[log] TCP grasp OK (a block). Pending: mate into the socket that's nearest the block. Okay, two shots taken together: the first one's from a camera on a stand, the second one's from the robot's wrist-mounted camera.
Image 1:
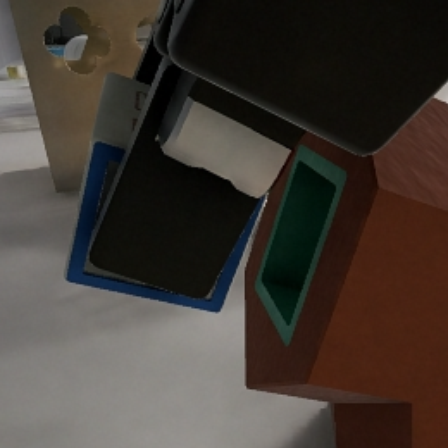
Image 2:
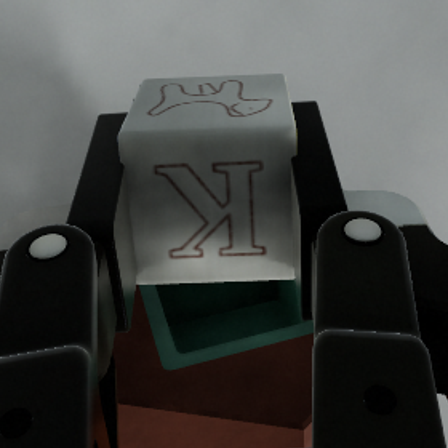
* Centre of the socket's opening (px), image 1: [294, 238]
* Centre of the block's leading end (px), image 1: [239, 216]
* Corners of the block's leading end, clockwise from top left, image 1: [256, 120], [271, 190], [221, 316], [215, 235]
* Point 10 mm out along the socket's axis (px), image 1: [251, 226]
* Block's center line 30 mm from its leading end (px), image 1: [85, 173]
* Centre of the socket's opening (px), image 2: [233, 288]
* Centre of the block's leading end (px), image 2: [218, 239]
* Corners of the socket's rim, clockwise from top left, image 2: [148, 263], [276, 236], [331, 315], [177, 355]
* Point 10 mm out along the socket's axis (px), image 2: [231, 247]
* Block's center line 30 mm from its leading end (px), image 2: [210, 100]
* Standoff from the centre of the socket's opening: 13.7 mm
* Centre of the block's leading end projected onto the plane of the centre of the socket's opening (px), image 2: [222, 296]
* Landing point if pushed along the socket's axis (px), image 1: [300, 234]

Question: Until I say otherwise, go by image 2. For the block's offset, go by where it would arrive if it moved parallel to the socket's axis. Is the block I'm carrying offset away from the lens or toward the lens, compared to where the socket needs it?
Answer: It's offset toward the lens.

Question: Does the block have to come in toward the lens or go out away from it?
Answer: out

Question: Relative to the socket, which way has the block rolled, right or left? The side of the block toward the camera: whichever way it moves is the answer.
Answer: Left

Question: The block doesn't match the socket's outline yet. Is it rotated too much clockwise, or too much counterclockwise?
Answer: It's rotated too much clockwise.

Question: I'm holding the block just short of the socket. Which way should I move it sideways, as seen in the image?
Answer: Right.

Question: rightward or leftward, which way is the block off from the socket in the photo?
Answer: leftward

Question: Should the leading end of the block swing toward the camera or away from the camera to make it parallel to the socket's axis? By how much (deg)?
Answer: Away, 1 deg

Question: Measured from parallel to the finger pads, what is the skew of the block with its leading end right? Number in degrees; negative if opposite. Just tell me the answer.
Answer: 0

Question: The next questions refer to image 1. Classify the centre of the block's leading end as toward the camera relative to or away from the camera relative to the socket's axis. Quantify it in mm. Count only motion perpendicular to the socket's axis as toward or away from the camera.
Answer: Toward, 3.3 mm

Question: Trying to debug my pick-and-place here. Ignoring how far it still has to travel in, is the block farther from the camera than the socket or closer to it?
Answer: Closer
